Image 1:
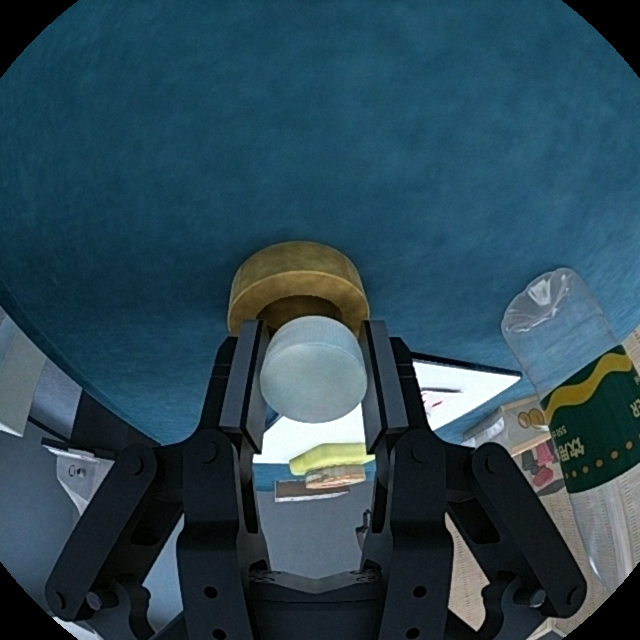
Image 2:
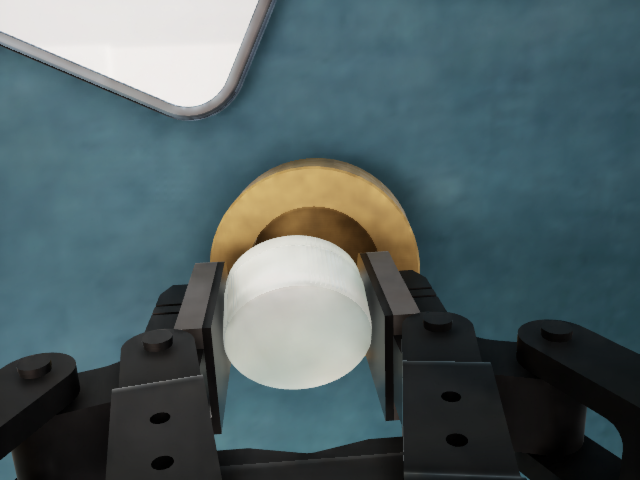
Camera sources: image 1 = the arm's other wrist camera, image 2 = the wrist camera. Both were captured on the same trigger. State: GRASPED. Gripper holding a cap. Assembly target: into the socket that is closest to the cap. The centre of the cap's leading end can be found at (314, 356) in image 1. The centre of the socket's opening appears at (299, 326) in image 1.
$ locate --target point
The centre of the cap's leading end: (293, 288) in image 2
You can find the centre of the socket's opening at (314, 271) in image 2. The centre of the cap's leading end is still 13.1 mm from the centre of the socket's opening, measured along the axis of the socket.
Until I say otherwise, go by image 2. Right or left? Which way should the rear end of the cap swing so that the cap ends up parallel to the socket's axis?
left
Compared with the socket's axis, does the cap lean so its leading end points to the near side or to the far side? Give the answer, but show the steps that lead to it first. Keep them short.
Leading end at (293, 288)
10 mm back along its center line: (296, 319)
If it were straight, that would be at (290, 303)
The difference has a component of 16.1 px to the far side
At about 4.42 px/mm, that's 16.1 / 4.42 = 3.6 mm
Its rear end leans asin(3.6 / 10) = 21° that way, so its leading end points to the near side
=> near side
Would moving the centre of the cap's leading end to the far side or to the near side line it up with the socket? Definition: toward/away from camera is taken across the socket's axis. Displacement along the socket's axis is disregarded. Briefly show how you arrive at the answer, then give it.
Image 2: leading end at (293, 288), socket at (314, 271)
Image 1: leading end at (314, 356), socket at (299, 326)
Let g be the gap along the axis, d the offset away from image 2's camera, and s the offset to the right in image 2
s ≈ -3.9 mm
In image 2 it looks 4.5 mm out along the axis: 0.29 g + 0.96 d + 0.04 s = 4.5
In image 1 it looks 10.4 mm out along the axis: 0.79 g - 0.6 d - 0.15 s = 10.4
Solving: g = 13.1 mm, d = 0.9 mm
=> near side
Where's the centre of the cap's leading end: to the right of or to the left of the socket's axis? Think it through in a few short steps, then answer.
Leading end at (293, 288), socket at (314, 271)
Gap along the axis ≈ 13.1 mm
Pushed straight in, it lands at (297, 271)
Its miss has a component of 16.0 px left
Scale that way ≈ 4.09 px/mm
Offset = 16.0 / 4.09 = 3.9 mm
=> left
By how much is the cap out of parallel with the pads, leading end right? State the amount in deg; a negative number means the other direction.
-1
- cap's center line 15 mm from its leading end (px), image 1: (313, 386)
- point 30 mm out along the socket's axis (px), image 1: (306, 404)
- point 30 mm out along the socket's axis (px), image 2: (307, 314)
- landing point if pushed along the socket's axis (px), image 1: (310, 326)
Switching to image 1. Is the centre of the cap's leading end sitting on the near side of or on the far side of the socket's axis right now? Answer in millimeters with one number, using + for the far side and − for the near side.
0.3
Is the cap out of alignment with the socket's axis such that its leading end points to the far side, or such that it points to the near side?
far side
